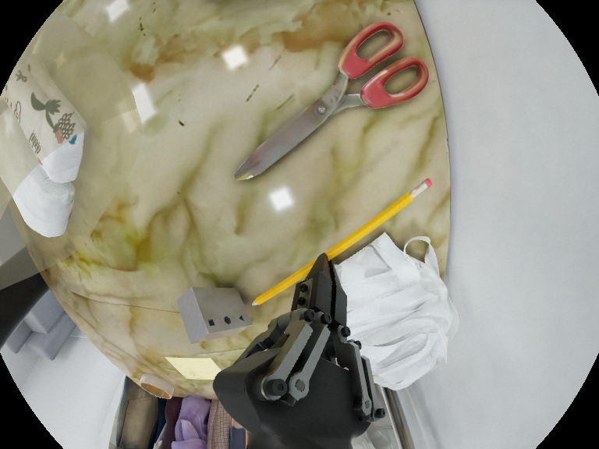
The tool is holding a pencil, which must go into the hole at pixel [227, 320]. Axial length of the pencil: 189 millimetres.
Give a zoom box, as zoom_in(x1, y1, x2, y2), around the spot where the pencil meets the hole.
zoom_in(200, 260, 300, 360)
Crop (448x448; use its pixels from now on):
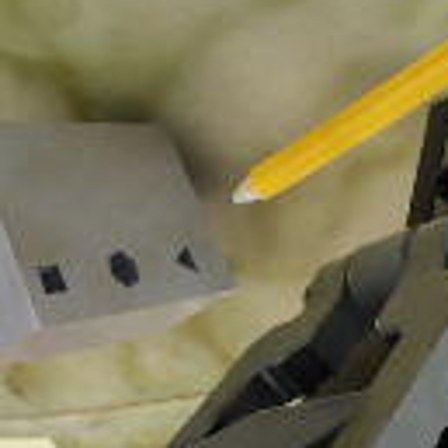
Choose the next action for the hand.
Tilt the pencil's tail end 8° away from the camera, pivoting on its leading end. Shift the pencil 9.9 mm towards the camera. Then guide it straight in.
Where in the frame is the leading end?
(230, 202)
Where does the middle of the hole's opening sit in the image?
(123, 269)
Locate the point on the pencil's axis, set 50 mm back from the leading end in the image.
(393, 99)
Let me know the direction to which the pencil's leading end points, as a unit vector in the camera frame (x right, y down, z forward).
[-0.74, 0.58, 0.35]
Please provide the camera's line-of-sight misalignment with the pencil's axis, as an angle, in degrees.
47°
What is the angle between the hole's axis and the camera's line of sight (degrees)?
48°
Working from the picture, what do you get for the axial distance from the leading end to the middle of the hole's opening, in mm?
28.4 mm
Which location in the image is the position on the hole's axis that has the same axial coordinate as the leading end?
(207, 216)
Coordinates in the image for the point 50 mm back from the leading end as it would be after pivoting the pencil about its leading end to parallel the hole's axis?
(404, 87)
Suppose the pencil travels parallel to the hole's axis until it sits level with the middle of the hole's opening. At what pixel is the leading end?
(147, 254)
